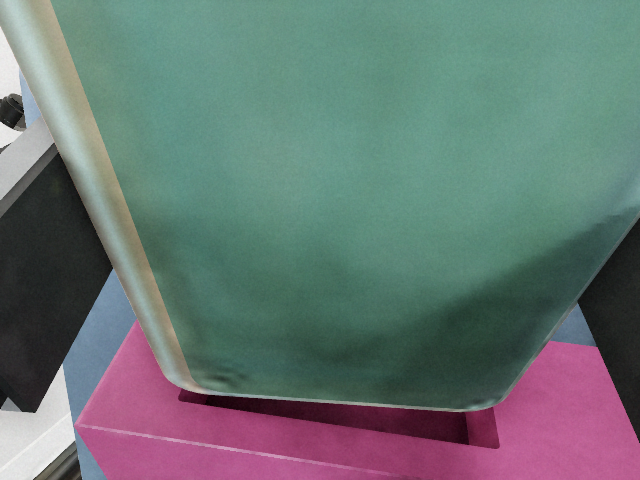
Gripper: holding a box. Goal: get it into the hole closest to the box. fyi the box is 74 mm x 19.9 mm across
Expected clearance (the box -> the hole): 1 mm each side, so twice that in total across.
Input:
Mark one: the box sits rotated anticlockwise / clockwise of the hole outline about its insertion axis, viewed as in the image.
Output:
anticlockwise
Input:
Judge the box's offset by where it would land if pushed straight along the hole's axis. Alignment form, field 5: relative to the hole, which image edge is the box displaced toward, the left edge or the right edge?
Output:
Left edge
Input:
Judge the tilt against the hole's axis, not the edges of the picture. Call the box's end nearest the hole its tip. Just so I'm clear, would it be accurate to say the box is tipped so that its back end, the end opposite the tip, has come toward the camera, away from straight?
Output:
Yes
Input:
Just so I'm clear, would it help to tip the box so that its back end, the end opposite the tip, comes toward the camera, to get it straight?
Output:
No
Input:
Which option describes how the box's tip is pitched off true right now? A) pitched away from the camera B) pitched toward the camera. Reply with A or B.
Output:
A
